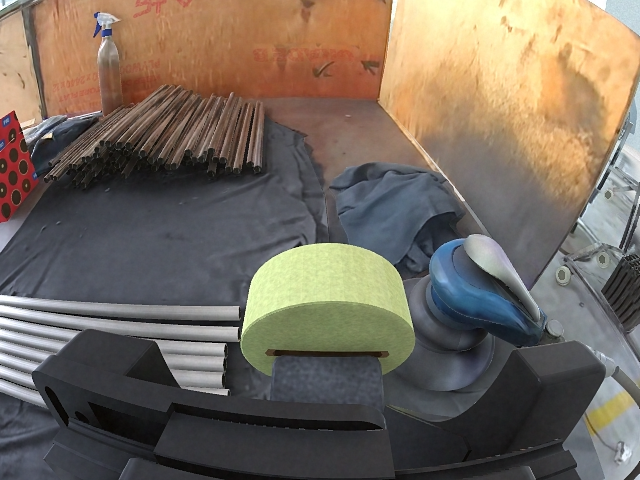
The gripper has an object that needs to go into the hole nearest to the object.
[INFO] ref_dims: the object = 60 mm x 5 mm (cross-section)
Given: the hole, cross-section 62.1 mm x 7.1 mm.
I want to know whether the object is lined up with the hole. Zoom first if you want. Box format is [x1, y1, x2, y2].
[230, 280, 430, 480]
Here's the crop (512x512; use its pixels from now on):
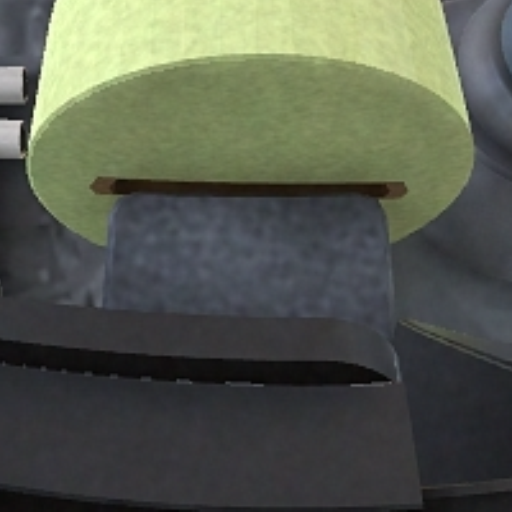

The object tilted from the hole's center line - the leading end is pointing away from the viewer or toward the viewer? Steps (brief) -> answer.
If it were straight, the object would be seen about 62° from end-on
It's seen about 69° from end-on
Its rear end leans 69 - 62 = 7° away from the viewer, so its leading end points toward the viewer
Answer: Toward

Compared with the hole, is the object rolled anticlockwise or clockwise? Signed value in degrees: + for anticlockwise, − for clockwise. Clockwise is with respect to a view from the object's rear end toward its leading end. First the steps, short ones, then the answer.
Across its leading end, its midline runs from (121, 190) to (373, 191)
Matched to the hole, that would run from (121, 188) to (372, 193)
So it's rolled about 3° anticlockwise
Answer: 3

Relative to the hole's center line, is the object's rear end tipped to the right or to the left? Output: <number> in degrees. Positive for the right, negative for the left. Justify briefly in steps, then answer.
Leading end at (248, 193)
20 mm back along its center line: (249, 280)
If it were straight, that would be at (250, 277)
The difference has a component of 1.5 px to the left
At about 4.9 px/mm, that's 1.5 / 4.9 = 0.3 mm
Its rear end leans asin(0.3 / 20) = 1° that way, so its leading end points to the right
Answer: -1

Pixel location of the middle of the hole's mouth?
(251, 191)

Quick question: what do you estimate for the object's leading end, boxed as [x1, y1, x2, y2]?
[121, 187, 373, 196]

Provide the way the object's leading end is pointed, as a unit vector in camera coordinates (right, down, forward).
[0.00, -0.74, 0.67]

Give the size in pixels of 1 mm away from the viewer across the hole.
2.1

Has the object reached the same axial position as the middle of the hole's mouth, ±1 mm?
Yes

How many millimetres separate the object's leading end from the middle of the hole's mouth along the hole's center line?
0.5 mm

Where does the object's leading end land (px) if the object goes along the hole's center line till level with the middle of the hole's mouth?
(248, 191)
